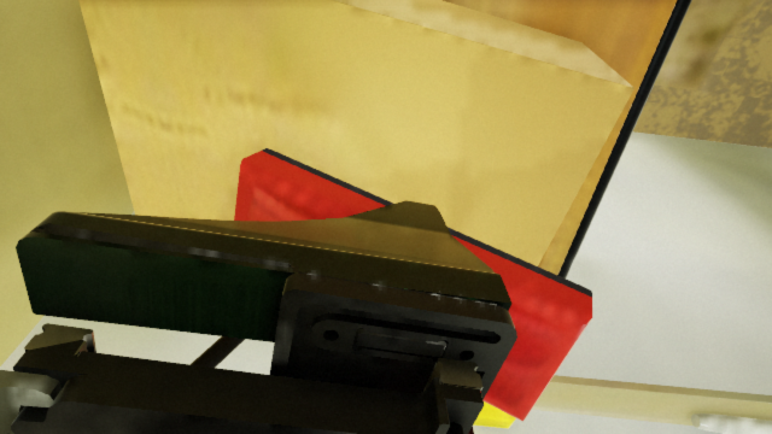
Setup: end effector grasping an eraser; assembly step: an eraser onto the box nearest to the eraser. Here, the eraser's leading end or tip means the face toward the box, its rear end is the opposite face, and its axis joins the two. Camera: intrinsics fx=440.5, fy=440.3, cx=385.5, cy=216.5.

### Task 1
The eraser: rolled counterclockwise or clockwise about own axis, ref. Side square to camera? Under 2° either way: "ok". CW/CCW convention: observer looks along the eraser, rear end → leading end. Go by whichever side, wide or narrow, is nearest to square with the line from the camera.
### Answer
counterclockwise
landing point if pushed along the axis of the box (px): (401, 208)
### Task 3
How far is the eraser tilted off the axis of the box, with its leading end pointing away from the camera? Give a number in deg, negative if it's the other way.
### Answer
+8
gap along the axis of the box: 41.9 mm
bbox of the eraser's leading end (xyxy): [259, 147, 590, 380]
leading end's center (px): (399, 263)
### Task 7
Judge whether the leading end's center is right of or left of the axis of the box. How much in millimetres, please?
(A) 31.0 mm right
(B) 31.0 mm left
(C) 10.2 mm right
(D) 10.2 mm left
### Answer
A
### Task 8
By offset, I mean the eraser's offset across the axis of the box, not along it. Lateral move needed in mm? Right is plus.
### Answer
-31.0 mm
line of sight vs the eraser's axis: 37°
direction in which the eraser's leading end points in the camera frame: [0.38, -0.40, 0.83]
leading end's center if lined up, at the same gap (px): (330, 238)
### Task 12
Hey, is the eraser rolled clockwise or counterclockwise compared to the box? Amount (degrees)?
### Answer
0°
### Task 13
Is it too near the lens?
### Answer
No
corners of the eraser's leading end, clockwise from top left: (272, 147), (590, 287), (528, 380), (259, 245)
